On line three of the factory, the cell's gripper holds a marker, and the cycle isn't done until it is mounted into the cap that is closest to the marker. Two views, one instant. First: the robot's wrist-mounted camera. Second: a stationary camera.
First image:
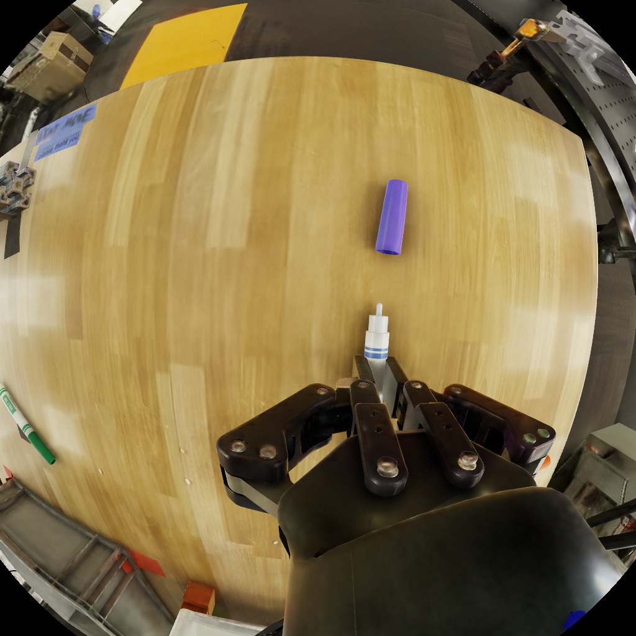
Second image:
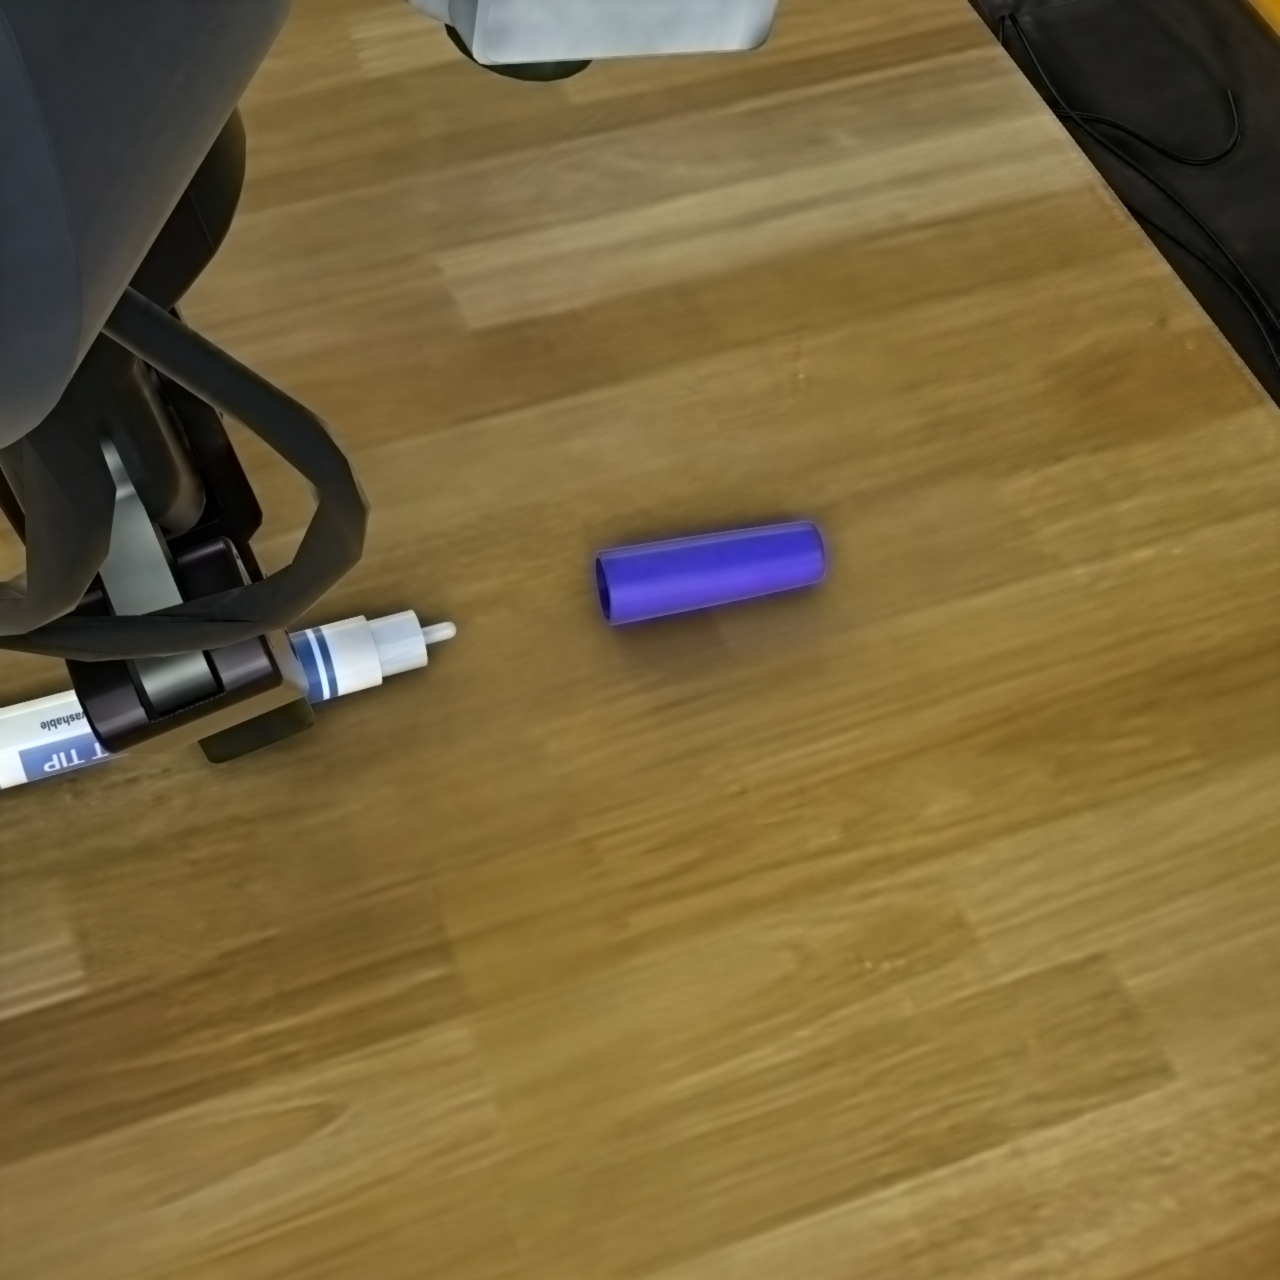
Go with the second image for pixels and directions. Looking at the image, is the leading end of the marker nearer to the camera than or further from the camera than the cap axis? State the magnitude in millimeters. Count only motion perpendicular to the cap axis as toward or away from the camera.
further, 1.4 mm
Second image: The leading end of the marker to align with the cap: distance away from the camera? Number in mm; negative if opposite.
-1.4
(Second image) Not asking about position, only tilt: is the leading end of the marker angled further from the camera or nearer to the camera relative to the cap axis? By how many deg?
further, 6°
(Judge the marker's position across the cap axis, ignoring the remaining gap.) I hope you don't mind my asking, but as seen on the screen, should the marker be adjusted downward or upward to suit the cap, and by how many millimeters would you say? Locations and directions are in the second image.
Upward, 2.6 mm
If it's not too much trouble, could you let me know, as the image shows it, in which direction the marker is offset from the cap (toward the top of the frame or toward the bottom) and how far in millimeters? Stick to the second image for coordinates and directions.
Toward the bottom of the frame, 2.6 mm
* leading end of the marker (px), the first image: [379, 302]
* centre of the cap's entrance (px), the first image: [387, 252]
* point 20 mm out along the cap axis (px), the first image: [381, 285]
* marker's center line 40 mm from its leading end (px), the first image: [374, 368]
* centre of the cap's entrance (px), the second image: [603, 588]
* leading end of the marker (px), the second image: [456, 627]
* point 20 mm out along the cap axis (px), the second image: [504, 605]
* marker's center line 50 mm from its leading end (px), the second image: [207, 694]
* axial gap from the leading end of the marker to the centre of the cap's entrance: 30.2 mm
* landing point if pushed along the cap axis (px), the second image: [604, 601]
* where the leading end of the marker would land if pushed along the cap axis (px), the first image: [388, 253]
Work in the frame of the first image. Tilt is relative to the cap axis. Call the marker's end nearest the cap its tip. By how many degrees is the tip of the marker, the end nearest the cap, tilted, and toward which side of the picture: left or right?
8° to the left
